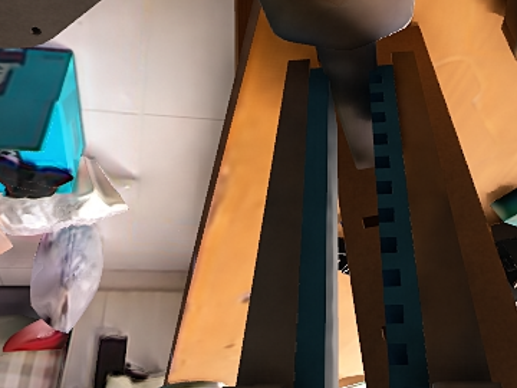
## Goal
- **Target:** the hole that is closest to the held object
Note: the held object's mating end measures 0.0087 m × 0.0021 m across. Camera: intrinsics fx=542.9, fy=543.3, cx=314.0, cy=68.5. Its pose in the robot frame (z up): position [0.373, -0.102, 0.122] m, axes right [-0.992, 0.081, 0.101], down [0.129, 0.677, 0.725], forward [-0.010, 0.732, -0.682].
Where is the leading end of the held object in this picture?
[368, 165]
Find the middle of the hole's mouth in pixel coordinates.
[382, 219]
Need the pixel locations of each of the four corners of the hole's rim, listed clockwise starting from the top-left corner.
[361, 217], [400, 210], [403, 221], [363, 228]
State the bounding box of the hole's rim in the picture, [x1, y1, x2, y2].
[361, 210, 403, 228]
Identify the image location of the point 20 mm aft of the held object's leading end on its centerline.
[360, 112]
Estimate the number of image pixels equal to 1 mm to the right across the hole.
4.2
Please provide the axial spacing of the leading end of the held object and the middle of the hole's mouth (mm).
22.7
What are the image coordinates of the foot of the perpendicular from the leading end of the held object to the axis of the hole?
[373, 168]
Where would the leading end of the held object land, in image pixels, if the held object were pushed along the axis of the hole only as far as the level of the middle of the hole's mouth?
[378, 216]
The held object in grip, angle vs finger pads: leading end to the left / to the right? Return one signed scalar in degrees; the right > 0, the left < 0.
2
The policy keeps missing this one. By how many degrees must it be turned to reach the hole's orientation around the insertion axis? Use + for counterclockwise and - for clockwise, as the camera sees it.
7°
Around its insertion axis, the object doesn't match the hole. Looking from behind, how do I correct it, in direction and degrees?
Counter-clockwise by 7°
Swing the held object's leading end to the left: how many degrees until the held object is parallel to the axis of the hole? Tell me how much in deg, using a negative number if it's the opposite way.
-1
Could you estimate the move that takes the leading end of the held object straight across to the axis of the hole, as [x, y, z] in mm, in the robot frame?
[-0.7, -0.1, 1.0]
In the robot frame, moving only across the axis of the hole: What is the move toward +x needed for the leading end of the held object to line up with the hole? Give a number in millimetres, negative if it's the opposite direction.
-0.7
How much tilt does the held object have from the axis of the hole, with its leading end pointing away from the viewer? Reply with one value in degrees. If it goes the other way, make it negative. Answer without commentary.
4
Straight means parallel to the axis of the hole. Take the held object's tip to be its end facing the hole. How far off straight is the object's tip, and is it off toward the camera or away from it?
4°, away from the camera
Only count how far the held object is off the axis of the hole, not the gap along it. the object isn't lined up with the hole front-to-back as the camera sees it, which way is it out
back, away from the camera
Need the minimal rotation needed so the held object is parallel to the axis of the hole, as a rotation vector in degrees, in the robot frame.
[4, 0, 1]
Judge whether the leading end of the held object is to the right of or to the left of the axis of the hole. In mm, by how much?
0.7 mm left
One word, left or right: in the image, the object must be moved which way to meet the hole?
right
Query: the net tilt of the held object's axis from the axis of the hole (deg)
4
